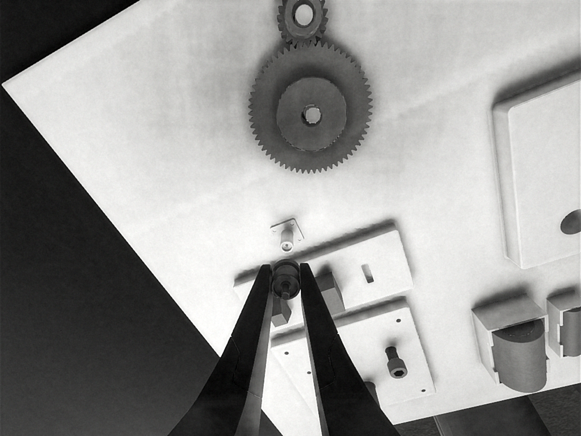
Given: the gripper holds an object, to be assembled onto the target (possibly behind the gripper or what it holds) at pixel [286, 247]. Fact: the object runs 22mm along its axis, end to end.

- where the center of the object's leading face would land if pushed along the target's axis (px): (287, 241)
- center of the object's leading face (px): (286, 271)
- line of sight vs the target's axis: 32.2 degrees
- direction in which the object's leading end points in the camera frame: [0.02, -0.29, 0.96]
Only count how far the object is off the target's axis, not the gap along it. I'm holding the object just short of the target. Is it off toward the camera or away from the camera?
It's off toward the camera.
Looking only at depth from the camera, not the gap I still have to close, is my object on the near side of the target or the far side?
It's on the near side.
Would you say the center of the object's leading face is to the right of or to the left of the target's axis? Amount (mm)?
right, 0.4 mm
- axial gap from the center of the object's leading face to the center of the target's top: 29.2 mm
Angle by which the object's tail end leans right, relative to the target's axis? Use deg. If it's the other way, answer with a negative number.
-1.1
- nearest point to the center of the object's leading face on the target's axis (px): (285, 277)
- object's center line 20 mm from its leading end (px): (285, 293)
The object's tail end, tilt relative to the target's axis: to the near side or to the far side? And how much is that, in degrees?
near side, 9.3 degrees
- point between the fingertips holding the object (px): (283, 268)
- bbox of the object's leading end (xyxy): [272, 258, 301, 284]
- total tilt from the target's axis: 9.4 degrees
